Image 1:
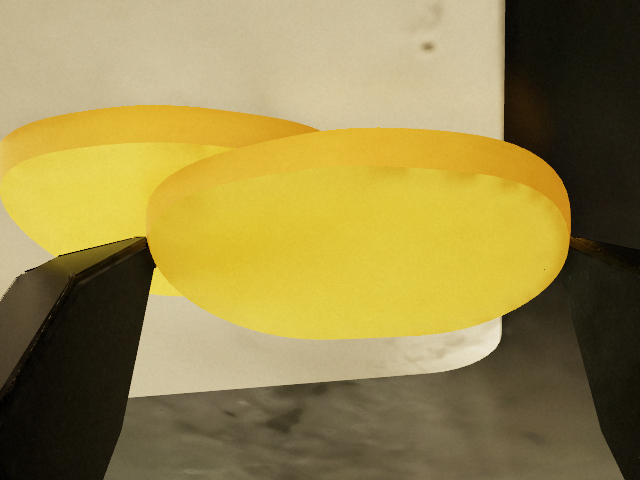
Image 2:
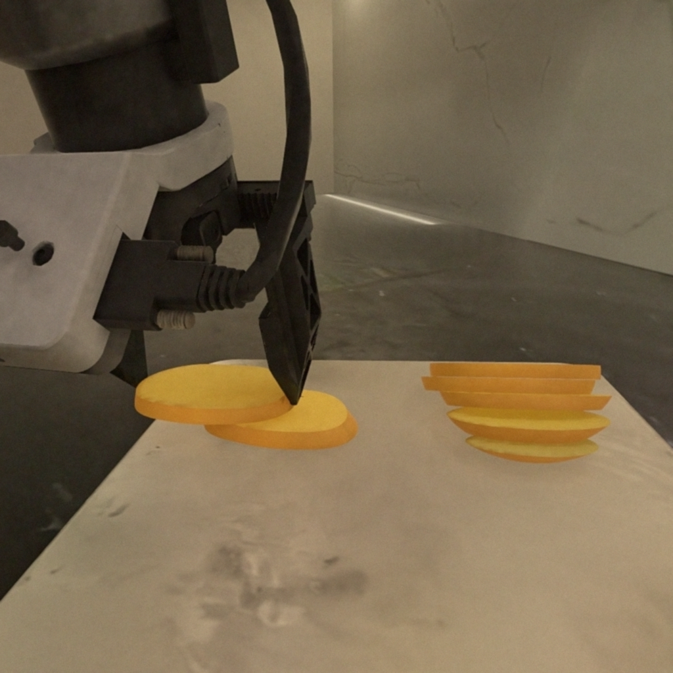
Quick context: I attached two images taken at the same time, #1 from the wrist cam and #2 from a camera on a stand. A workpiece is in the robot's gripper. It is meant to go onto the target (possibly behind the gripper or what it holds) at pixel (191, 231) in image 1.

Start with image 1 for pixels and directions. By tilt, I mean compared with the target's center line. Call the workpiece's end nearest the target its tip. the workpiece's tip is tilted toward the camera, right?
no
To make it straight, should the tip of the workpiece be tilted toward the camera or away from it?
The tip should be tilted 2° toward the camera.
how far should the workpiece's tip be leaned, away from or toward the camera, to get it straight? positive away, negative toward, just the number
-2°
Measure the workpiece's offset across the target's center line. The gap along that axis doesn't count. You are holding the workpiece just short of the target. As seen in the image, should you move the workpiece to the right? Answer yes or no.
No
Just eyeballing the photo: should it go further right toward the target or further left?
It should go further left.
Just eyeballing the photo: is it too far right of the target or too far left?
It's too far right.
